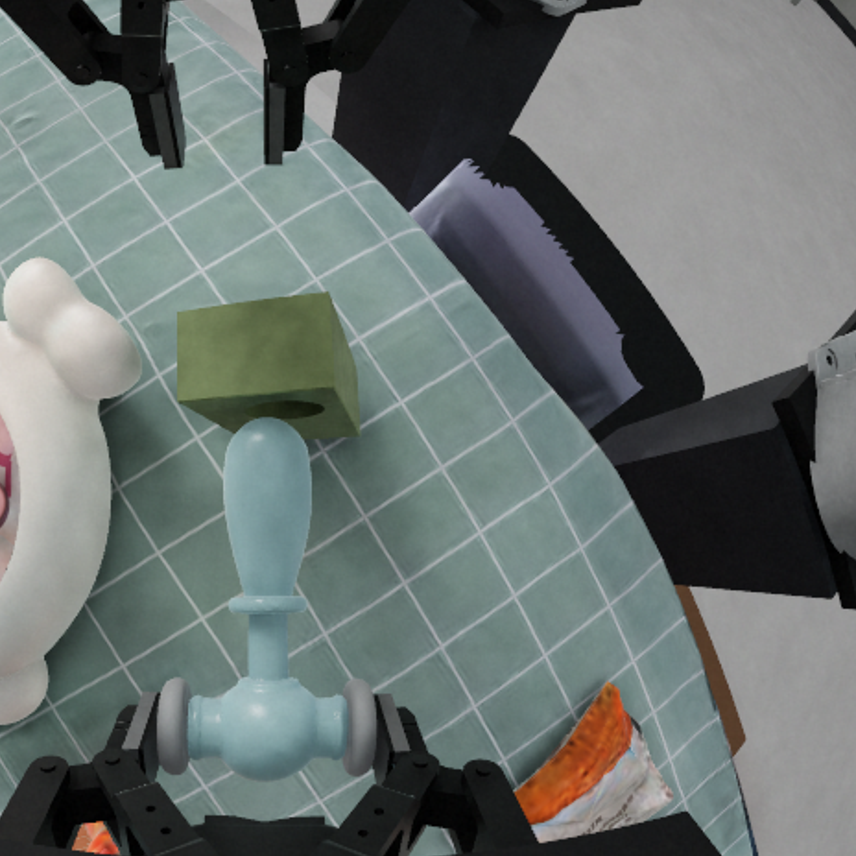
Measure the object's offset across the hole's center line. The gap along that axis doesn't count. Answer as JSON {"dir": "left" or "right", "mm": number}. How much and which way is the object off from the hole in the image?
{"dir": "left", "mm": 6.5}
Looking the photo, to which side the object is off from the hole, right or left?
Left
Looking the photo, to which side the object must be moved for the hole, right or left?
Right
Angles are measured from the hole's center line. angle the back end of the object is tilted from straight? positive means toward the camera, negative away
+7°
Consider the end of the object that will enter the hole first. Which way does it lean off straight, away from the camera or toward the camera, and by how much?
Away from the camera, 7°
